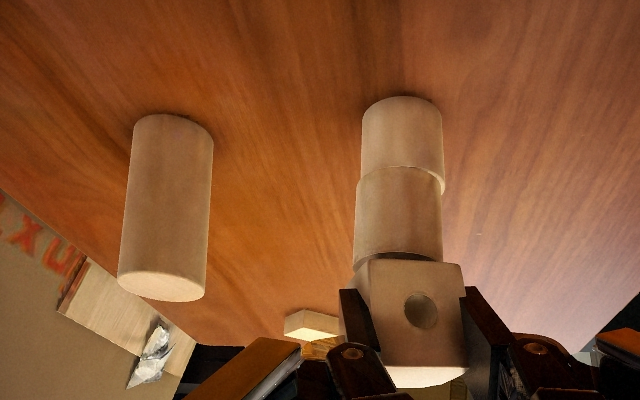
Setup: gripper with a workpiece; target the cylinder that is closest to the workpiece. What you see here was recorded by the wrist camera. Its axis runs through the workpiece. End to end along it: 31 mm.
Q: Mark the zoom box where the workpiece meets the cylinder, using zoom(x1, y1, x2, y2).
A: zoom(270, 210, 460, 400)
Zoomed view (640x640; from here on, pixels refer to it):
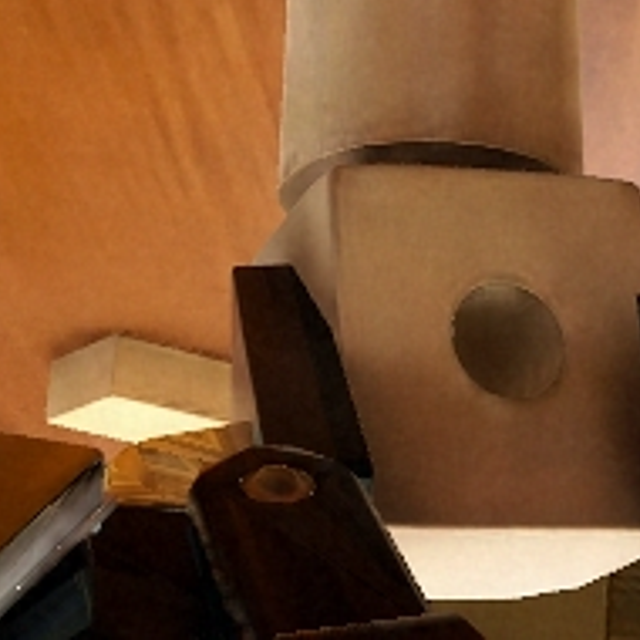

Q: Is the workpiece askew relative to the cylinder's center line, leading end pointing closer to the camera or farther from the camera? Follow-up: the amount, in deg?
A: closer, 1 degree

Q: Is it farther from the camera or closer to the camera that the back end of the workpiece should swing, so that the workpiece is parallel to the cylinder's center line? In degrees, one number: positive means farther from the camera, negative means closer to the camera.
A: -1

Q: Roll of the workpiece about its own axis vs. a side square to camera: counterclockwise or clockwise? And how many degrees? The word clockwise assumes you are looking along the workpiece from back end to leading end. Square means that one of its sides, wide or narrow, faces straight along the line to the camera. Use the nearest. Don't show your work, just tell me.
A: clockwise, 22 degrees

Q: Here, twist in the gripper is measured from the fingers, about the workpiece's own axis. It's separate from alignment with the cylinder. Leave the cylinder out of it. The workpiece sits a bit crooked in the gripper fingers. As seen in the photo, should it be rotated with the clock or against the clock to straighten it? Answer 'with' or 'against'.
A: against

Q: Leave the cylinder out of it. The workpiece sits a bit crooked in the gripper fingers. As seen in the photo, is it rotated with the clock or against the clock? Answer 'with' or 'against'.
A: with

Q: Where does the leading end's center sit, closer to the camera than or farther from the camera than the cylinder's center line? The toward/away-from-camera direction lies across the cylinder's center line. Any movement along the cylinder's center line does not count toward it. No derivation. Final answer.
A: closer

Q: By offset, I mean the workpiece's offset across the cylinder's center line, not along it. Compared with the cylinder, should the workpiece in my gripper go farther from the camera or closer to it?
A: It should go farther from the camera.

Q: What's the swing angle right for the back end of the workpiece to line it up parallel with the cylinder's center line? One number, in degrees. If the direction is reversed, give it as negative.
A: -5

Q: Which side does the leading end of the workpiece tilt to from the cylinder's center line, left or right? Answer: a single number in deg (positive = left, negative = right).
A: 5
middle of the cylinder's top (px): (429, 204)
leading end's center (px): (430, 226)
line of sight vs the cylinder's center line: 68 degrees
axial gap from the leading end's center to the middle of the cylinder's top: 3 mm
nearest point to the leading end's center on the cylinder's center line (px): (430, 238)
